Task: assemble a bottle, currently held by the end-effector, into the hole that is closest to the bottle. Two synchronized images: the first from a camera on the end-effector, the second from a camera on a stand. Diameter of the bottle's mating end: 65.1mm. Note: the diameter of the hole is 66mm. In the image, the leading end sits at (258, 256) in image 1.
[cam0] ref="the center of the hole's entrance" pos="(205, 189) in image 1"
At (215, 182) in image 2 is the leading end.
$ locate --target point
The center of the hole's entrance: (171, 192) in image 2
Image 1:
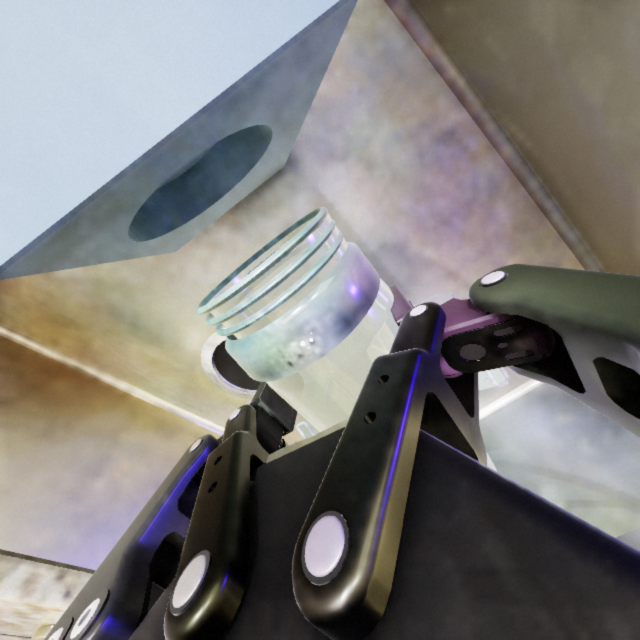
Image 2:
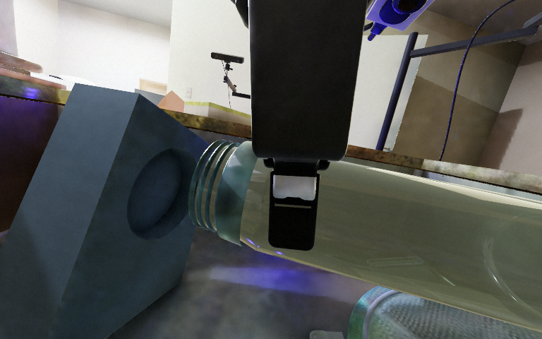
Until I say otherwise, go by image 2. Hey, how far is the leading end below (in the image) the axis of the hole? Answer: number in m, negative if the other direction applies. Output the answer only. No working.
-0.014
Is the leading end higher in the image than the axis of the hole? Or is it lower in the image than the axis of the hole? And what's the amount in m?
Higher, 0.014 m
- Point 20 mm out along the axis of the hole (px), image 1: (241, 233)
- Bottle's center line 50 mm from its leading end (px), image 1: (329, 343)
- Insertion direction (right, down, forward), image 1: [-0.57, -0.72, -0.40]
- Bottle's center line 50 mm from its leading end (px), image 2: (283, 199)
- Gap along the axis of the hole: 0.030 m
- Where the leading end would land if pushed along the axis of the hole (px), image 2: (177, 173)
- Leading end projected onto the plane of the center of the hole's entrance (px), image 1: (197, 181)
